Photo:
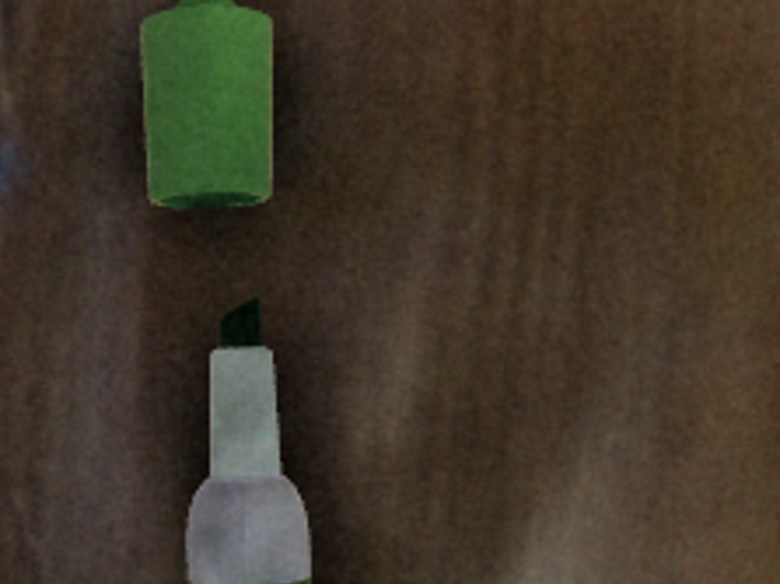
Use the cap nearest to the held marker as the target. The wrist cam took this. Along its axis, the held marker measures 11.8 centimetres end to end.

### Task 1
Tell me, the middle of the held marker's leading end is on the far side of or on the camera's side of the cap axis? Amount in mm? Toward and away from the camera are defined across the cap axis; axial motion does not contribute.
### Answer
Hard to tell from this view: probably between 1 mm to the camera's side and 13 mm to the far side. I'd look again from closer, or from another side.

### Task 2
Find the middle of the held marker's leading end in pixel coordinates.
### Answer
(246, 298)

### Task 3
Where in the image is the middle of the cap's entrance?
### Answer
(210, 199)

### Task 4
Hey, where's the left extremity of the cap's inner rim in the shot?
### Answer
(157, 202)

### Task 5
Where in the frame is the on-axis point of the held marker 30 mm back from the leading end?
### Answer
(254, 528)

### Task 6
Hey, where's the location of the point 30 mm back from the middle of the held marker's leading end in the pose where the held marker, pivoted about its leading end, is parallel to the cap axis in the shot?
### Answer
(253, 527)

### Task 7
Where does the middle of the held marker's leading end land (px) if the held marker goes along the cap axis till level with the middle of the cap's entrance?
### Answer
(243, 199)
